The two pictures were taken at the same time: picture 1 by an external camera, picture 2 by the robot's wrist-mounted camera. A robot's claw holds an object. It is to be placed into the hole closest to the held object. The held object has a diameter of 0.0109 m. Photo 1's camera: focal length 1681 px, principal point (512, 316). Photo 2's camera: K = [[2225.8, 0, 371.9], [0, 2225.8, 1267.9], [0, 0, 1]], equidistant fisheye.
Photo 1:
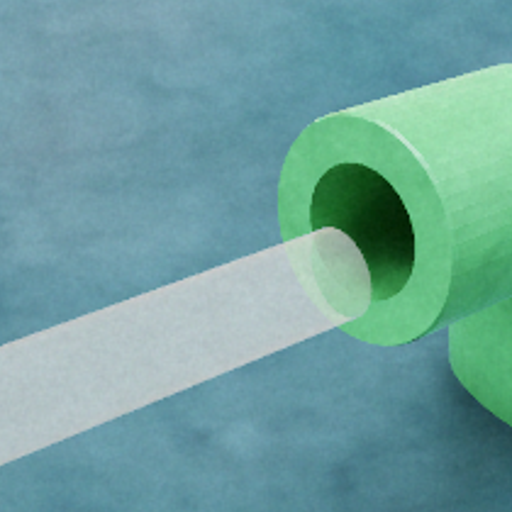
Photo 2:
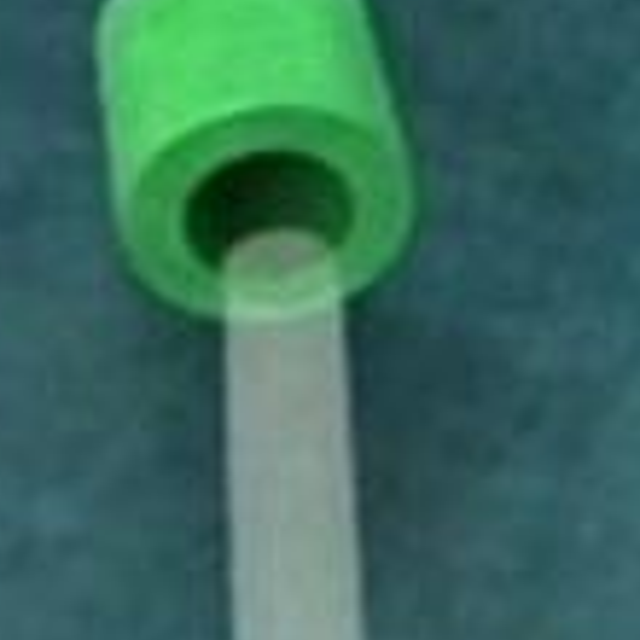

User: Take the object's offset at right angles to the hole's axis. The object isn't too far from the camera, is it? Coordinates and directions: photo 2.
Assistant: Yes, it is.
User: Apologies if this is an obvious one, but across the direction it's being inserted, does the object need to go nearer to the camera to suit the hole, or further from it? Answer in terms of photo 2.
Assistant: nearer
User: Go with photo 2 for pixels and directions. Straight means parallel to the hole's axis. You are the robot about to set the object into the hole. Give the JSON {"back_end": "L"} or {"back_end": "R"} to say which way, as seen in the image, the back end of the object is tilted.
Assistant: {"back_end": "L"}
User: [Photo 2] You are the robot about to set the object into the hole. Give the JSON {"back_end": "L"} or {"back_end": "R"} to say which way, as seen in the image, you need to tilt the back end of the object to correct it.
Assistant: {"back_end": "R"}
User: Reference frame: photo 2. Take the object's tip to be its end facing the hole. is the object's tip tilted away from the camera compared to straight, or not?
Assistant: no
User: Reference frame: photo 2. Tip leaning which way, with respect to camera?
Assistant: Toward the camera.
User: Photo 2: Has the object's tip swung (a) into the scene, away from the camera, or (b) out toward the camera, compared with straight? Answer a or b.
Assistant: b
